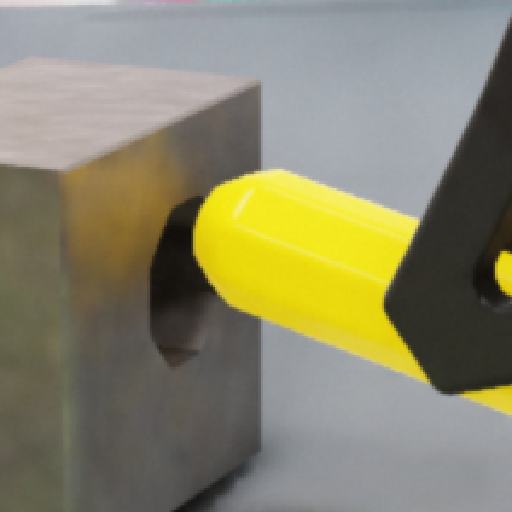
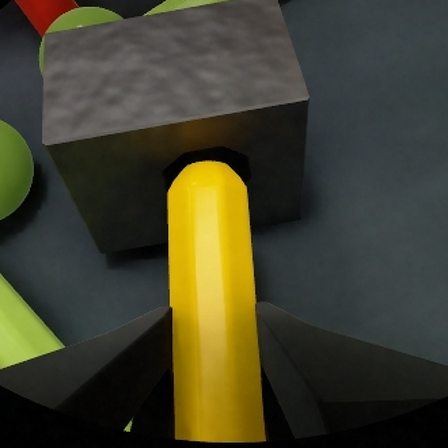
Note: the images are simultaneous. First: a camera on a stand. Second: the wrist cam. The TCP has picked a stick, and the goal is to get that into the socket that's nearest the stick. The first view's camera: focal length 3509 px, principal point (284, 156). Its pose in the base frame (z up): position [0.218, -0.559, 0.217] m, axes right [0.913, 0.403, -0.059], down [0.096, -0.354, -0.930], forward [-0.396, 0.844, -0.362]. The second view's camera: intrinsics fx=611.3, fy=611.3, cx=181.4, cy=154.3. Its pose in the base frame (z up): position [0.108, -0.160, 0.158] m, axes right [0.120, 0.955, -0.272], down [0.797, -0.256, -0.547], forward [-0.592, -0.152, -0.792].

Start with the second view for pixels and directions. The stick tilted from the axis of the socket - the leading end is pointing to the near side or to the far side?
near side
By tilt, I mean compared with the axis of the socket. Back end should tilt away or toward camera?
toward
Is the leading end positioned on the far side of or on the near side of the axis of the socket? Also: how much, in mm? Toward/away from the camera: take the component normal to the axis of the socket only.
near side, 8.6 mm
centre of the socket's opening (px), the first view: (186, 281)
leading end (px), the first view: (214, 222)
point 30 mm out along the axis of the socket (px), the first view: (396, 307)
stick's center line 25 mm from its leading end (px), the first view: (377, 283)
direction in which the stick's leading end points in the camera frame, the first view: [-0.84, -0.31, 0.44]
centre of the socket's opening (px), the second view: (207, 175)
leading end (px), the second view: (206, 169)
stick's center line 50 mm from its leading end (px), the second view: (218, 402)
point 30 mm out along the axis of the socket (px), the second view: (227, 288)
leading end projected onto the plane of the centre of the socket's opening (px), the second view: (204, 155)
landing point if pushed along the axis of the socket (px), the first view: (186, 218)
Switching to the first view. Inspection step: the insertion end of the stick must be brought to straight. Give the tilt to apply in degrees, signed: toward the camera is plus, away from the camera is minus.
3.2°
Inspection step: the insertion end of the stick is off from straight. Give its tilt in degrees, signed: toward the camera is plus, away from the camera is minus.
-3.2°
